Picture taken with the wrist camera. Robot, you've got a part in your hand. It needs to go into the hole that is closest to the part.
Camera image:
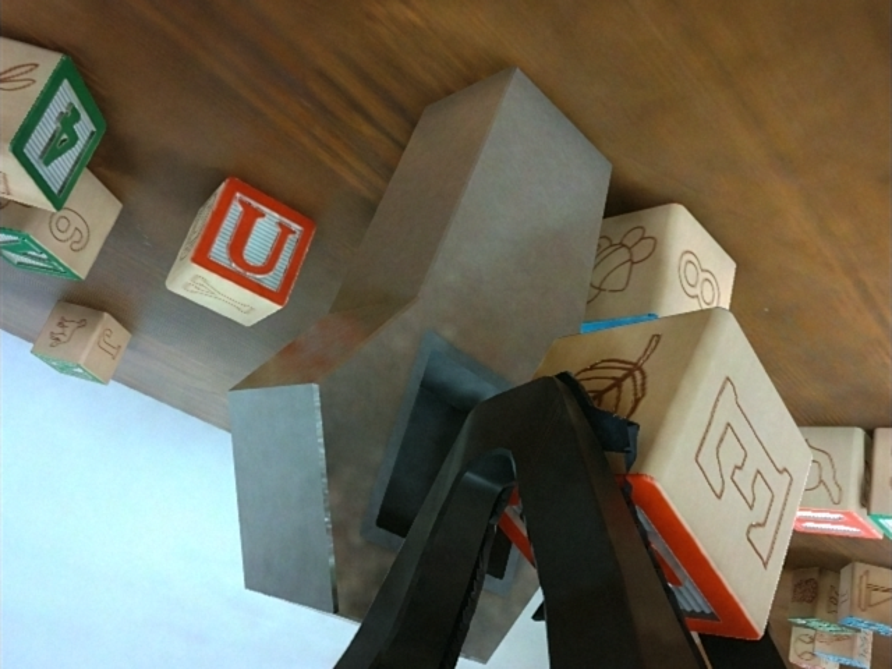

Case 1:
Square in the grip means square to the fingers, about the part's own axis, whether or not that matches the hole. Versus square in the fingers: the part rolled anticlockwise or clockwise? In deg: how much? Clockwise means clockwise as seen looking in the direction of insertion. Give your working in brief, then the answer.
Across its leading end, its midline runs from [519, 552] to [597, 404]
Square in the fingers, that would run from [533, 566] to [585, 390]
So it's rolled about 14° clockwise
Answer: 14° clockwise

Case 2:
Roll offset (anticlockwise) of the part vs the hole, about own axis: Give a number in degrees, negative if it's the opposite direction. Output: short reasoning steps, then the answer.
Across its leading end, its midline runs from [519, 552] to [597, 404]
Matched to the hole, that would run from [542, 571] to [578, 385]
So it's rolled about 21° clockwise
Answer: -21

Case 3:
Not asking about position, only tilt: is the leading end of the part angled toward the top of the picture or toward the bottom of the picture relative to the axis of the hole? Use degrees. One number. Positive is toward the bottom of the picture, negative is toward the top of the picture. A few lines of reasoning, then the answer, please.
Leading end at [561, 473]
20 mm back along its center line: [677, 469]
If it were straight, that would be at [678, 478]
The difference has a component of 9.0 px toward the top of the picture
At about 7.59 px/mm, that's 9.0 / 7.59 = 1.2 mm
Its tail end leans asin(1.2 / 20) = 3° that way, so its leading end points toward the bottom of the picture
Answer: 3
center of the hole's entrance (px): [468, 466]
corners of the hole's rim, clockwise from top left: [432, 346], [543, 419], [502, 581], [374, 525]
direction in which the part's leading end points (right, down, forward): [-0.67, 0.16, 0.73]
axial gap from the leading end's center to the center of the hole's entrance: 20.2 mm
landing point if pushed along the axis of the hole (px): [469, 469]
